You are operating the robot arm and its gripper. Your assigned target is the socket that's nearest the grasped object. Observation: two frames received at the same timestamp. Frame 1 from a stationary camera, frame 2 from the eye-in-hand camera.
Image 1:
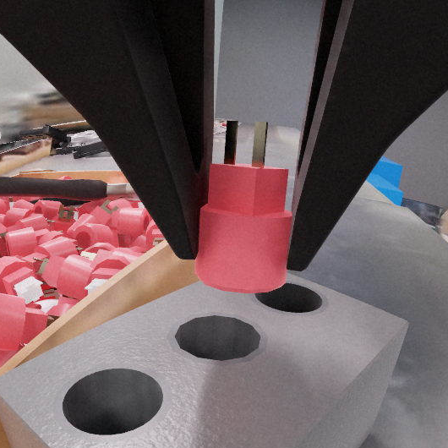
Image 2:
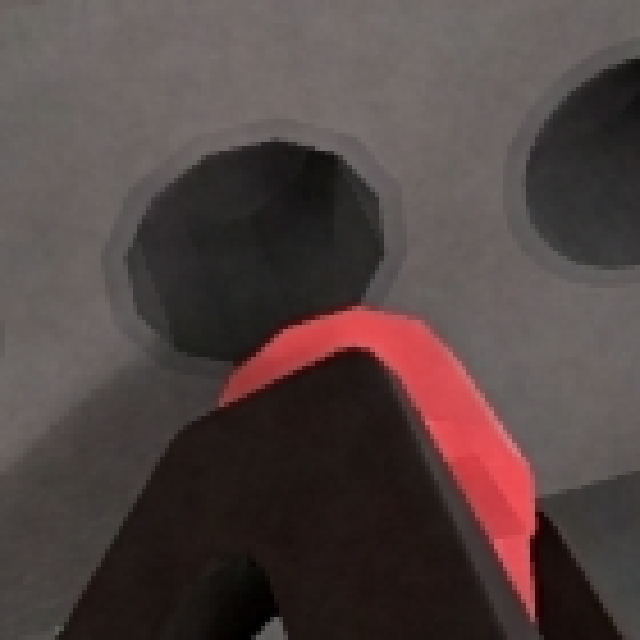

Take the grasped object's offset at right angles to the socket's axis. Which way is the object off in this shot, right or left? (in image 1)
It's off to the right.
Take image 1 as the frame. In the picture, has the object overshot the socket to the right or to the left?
It has overshot to the right.
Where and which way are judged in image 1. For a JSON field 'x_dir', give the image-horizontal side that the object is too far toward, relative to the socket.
right
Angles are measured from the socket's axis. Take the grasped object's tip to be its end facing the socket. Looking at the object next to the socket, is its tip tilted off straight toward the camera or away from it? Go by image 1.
Its tip is tilted off toward the camera.
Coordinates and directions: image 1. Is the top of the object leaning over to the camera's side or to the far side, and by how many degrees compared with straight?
To the far side, 5 degrees.
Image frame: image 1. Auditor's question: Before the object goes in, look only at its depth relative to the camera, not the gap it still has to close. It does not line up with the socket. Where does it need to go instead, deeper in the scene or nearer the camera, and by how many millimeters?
Deeper in the scene, 1 mm
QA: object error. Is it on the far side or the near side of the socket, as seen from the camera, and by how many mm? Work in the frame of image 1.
Near side, 1 mm
